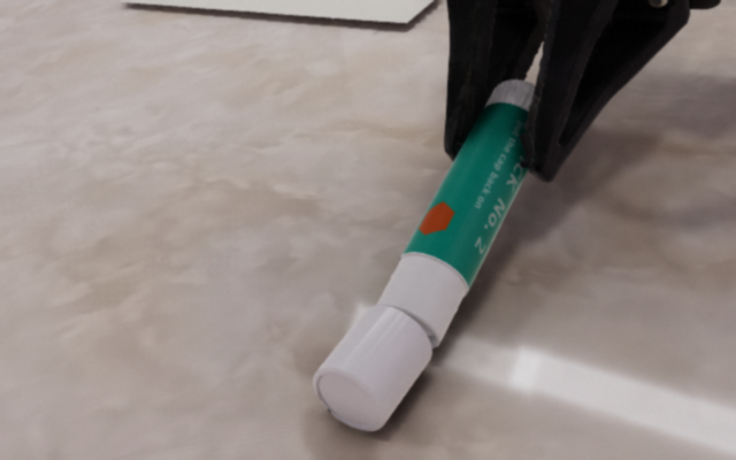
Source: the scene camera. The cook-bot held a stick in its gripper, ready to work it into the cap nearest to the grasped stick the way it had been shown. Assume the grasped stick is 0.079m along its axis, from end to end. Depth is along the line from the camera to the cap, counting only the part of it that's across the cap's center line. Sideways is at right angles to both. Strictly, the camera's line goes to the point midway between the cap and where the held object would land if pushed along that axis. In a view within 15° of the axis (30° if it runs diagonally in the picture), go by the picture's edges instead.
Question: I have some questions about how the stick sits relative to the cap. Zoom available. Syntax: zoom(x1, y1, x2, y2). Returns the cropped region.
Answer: zoom(300, 130, 580, 410)
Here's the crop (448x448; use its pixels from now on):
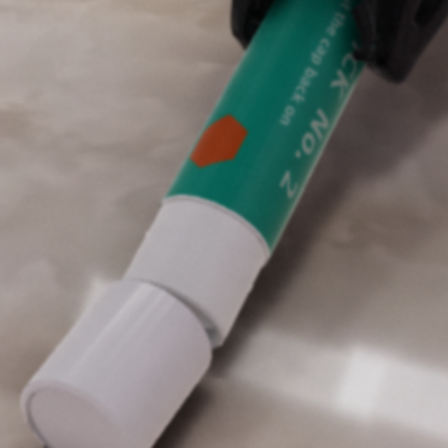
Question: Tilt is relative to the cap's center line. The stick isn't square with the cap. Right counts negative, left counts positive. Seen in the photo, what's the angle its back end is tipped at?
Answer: 8°
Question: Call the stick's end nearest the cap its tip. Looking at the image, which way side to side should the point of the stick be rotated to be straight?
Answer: Left
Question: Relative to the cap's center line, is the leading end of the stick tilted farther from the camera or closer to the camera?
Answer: Farther
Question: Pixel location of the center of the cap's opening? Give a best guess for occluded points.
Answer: (153, 330)
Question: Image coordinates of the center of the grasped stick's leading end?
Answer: (169, 316)
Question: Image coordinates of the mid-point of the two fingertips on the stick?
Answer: (314, 51)
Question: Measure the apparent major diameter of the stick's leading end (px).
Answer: 118 px
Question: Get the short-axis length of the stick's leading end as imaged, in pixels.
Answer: 46 px
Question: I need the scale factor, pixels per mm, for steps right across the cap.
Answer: 6.7
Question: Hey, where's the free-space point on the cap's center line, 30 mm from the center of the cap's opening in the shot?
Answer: (243, 211)
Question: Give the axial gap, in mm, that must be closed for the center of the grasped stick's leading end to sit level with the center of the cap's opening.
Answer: 4 mm
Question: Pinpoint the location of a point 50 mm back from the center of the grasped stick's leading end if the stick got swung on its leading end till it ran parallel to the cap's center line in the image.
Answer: (307, 133)
